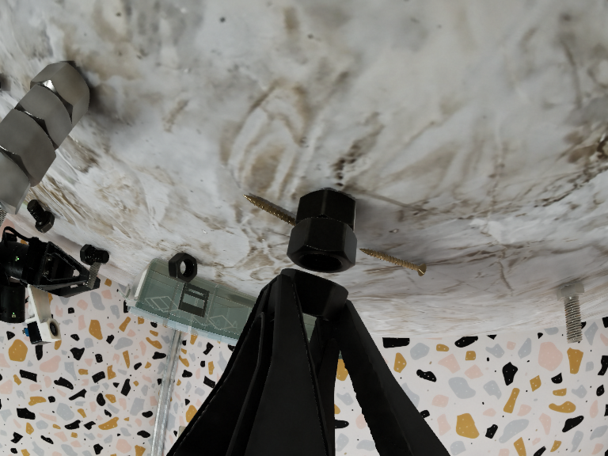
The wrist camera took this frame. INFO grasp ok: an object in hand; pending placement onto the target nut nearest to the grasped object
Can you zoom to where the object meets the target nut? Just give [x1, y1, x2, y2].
[240, 190, 370, 320]
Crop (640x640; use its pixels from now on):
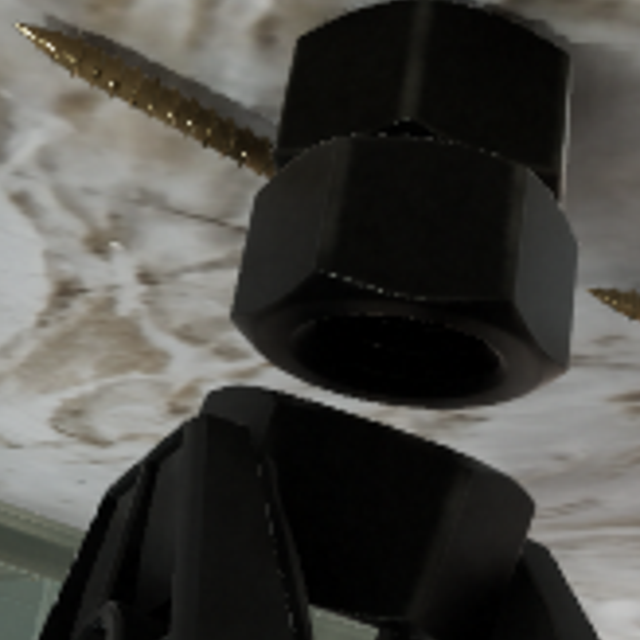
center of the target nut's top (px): (397, 361)
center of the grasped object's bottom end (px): (376, 434)
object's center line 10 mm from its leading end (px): (327, 572)
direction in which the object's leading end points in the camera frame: [0.34, -0.91, 0.25]
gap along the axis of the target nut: 5.0 mm
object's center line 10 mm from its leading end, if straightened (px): (353, 576)
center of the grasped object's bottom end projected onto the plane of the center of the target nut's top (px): (386, 367)
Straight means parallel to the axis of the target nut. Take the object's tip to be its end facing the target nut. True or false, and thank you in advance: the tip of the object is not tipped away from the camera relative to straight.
True
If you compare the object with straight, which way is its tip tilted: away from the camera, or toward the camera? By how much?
Toward the camera, 12.2 degrees
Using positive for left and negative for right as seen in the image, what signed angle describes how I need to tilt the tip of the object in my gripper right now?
10.5°
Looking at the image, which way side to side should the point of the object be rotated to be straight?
Left
